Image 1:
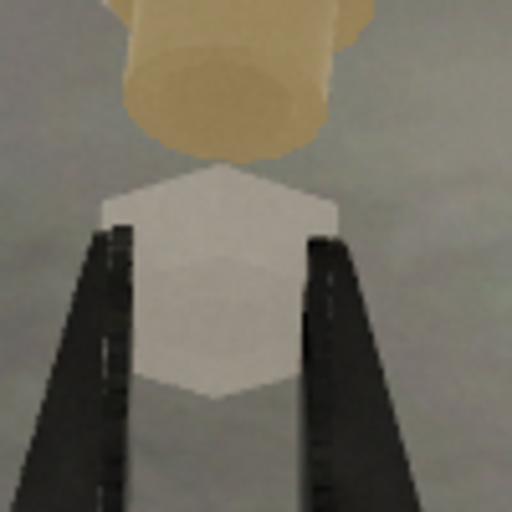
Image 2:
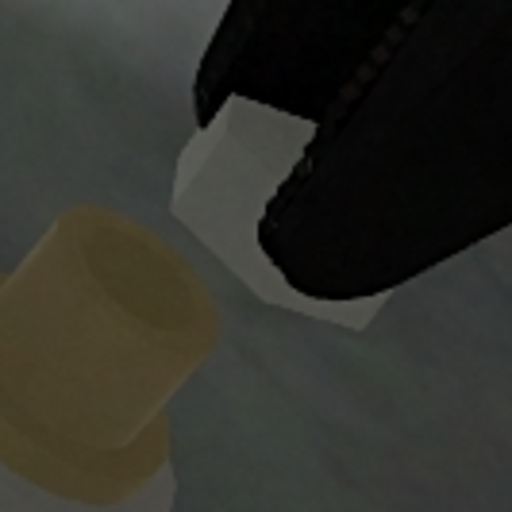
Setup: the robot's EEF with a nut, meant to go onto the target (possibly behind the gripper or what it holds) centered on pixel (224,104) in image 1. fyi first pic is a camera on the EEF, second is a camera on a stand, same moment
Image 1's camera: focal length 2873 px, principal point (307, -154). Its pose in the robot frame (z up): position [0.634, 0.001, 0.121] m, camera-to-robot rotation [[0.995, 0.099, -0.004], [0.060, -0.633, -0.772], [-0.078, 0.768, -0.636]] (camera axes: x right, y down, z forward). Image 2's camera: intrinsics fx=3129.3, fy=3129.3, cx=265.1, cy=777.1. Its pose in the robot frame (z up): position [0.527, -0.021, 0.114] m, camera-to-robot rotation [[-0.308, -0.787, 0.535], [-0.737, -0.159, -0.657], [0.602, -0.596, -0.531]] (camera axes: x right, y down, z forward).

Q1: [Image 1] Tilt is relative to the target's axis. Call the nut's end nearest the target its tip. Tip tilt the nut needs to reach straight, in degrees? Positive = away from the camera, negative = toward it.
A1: -2°

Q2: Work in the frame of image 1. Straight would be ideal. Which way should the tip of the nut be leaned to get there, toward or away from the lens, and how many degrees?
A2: Toward the lens, 2°

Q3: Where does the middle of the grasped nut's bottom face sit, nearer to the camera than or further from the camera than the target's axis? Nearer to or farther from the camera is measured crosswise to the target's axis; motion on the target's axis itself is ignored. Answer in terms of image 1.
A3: further

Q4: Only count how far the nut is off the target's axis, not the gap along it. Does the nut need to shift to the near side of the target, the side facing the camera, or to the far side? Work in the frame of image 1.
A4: near

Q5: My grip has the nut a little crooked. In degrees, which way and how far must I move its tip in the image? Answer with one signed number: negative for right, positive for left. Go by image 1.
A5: -5°

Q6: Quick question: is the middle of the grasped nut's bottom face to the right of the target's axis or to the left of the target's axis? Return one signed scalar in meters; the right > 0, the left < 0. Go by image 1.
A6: +0.0005

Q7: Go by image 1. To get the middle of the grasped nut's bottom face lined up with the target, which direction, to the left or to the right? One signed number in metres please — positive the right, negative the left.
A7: -0.0005
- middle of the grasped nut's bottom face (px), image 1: (218, 239)
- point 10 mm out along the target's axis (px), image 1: (203, 283)
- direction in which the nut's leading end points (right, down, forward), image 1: [-0.01, -0.76, 0.65]
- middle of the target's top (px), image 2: (140, 279)
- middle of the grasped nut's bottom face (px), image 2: (269, 242)
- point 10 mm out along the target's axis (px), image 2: (262, 136)
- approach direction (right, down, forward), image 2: [-0.60, 0.60, 0.53]
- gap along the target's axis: 0.0044 m
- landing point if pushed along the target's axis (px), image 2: (217, 302)
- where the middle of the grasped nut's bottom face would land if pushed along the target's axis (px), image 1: (227, 164)

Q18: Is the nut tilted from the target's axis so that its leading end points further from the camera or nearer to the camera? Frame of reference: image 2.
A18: nearer

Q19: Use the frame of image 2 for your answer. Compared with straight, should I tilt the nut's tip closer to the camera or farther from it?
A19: Farther from the camera.
